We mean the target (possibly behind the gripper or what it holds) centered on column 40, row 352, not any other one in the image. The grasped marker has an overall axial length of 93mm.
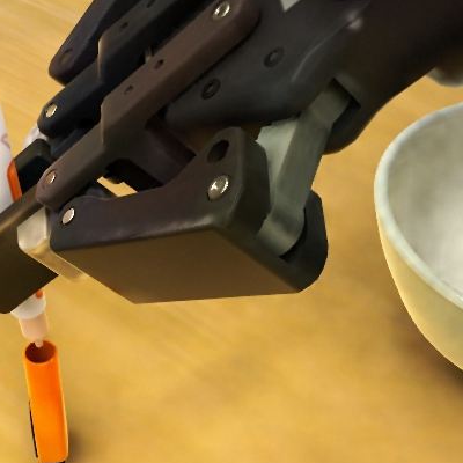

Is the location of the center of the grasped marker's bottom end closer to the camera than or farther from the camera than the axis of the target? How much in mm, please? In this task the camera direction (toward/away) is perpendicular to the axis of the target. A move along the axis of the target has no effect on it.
0 mm
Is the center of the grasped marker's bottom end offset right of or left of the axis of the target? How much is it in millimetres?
0 mm
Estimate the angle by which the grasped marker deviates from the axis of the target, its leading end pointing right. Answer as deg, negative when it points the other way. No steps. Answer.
+4
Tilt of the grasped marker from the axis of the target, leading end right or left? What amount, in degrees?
4° right
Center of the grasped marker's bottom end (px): [39, 346]
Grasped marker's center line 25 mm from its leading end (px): [25, 287]
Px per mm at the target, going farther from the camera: 2.5
